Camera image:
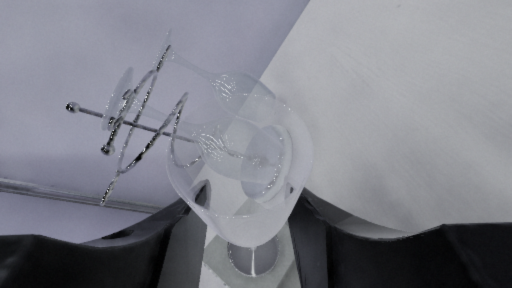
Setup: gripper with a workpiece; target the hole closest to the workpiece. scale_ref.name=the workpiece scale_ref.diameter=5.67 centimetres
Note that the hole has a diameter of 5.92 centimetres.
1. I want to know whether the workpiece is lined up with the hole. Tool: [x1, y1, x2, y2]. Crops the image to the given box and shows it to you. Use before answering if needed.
[150, 88, 350, 288]
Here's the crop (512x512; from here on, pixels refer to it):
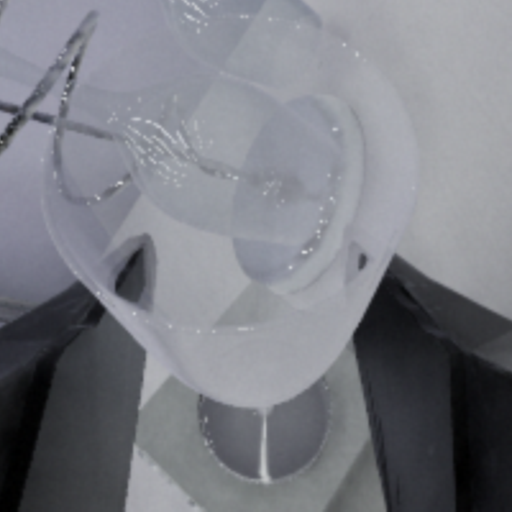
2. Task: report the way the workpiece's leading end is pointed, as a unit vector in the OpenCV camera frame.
[0.02, 0.56, 0.83]
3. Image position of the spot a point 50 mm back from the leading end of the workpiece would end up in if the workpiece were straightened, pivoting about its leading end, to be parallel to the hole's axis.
(272, 374)
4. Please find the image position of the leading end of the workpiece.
(265, 409)
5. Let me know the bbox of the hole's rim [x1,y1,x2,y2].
[198, 338, 330, 479]
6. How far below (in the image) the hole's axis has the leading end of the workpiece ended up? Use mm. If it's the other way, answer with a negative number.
3.7
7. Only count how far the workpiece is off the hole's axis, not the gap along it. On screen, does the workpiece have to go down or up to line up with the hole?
Up
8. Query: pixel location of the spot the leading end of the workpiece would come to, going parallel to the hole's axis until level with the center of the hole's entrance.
(265, 412)
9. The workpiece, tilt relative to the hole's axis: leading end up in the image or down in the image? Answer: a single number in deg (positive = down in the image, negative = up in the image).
-3.6
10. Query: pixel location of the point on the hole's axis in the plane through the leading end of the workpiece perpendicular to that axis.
(265, 400)
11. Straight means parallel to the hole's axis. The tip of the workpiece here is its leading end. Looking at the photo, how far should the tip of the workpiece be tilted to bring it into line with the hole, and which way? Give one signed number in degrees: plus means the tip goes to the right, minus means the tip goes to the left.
-4.3°
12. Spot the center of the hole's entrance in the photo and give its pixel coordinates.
(264, 404)
